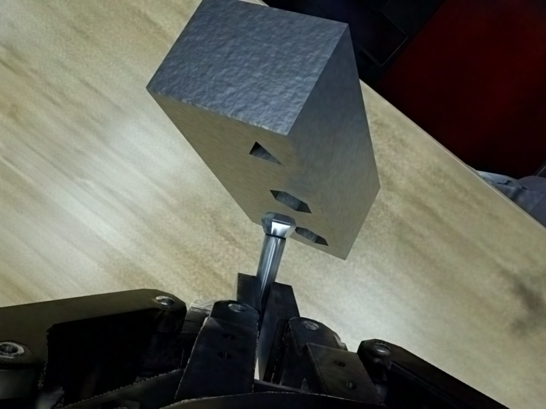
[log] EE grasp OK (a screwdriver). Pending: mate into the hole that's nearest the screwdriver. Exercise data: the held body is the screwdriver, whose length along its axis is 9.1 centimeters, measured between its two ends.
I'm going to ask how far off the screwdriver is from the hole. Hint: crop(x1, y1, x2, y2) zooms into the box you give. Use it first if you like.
crop(220, 150, 380, 310)
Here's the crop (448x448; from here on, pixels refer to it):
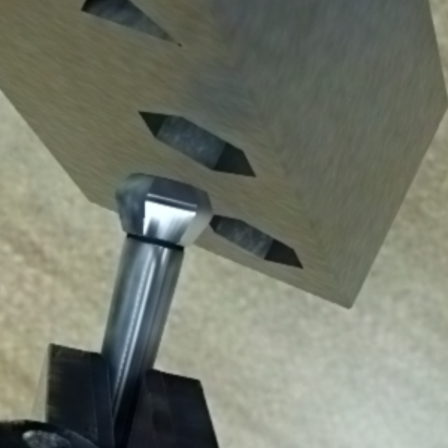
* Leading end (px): (170, 180)
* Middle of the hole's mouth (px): (197, 144)
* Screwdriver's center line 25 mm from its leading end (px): (121, 382)
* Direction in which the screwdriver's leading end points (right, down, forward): [0.23, -0.97, 0.08]
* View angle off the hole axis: 74°
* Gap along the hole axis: 7 mm
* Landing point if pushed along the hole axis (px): (195, 131)
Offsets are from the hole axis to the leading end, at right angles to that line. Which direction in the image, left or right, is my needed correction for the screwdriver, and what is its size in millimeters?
Right, 1 mm
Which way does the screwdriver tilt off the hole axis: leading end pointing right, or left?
Left
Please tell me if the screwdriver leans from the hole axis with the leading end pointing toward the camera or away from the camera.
Toward
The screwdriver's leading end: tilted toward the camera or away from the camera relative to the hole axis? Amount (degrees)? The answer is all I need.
Toward, 10°
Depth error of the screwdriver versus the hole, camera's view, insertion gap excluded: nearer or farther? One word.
nearer
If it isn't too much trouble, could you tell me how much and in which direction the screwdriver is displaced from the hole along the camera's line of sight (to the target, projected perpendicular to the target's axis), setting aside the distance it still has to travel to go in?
5 mm toward the camera
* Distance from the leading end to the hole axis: 5 mm
